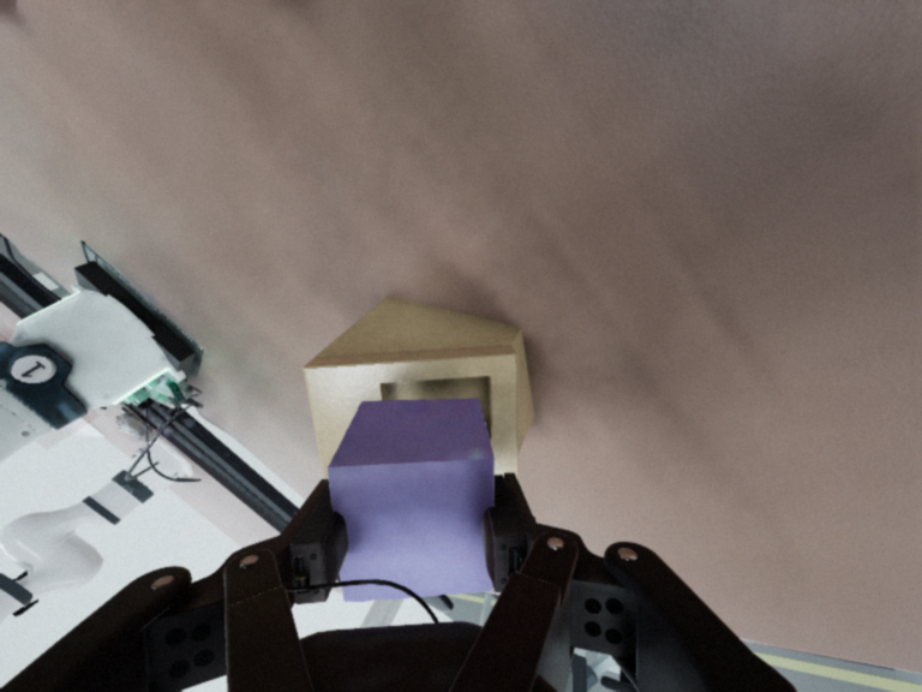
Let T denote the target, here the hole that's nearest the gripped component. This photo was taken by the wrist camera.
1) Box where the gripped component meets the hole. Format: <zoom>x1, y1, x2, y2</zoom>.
<zoom>330, 320, 580, 570</zoom>
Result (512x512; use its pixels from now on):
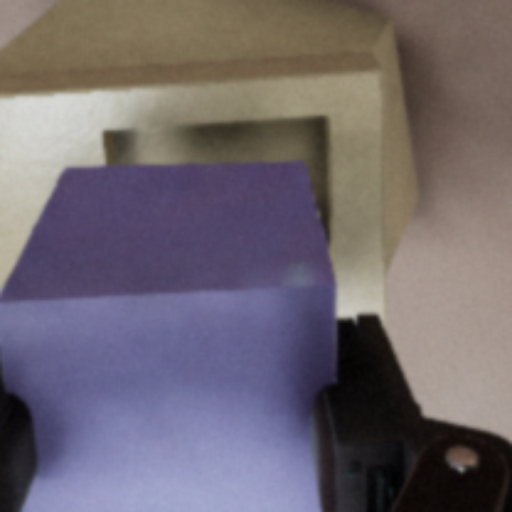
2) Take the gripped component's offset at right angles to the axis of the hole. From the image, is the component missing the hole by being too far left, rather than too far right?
Yes
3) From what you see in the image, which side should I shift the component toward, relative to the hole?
The right
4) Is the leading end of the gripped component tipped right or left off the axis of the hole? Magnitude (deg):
Left, 1°
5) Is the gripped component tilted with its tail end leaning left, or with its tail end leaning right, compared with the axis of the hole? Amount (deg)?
Right, 1°
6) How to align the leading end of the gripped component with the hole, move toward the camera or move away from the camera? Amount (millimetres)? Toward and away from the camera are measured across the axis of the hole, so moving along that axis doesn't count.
Away, 1 mm
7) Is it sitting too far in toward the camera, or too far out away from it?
Too far in toward the camera
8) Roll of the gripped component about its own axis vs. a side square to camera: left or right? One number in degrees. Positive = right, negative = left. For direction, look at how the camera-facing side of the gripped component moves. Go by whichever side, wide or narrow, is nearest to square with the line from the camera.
-6
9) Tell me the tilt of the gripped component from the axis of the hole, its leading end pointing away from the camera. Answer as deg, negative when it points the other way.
2
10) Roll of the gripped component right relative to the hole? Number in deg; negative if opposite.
3
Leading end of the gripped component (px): [189, 265]
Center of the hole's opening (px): [223, 221]
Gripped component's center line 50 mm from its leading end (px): [177, 403]
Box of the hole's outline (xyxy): [101, 115, 336, 320]
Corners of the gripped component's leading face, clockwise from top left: [63, 165], [305, 158], [303, 357], [79, 366]
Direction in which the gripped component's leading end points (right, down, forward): [-0.06, -0.25, 0.97]
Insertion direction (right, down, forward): [-0.03, -0.28, 0.96]
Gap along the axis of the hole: 26 mm
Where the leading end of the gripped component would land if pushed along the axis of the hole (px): [195, 215]
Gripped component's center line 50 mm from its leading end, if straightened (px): [170, 410]
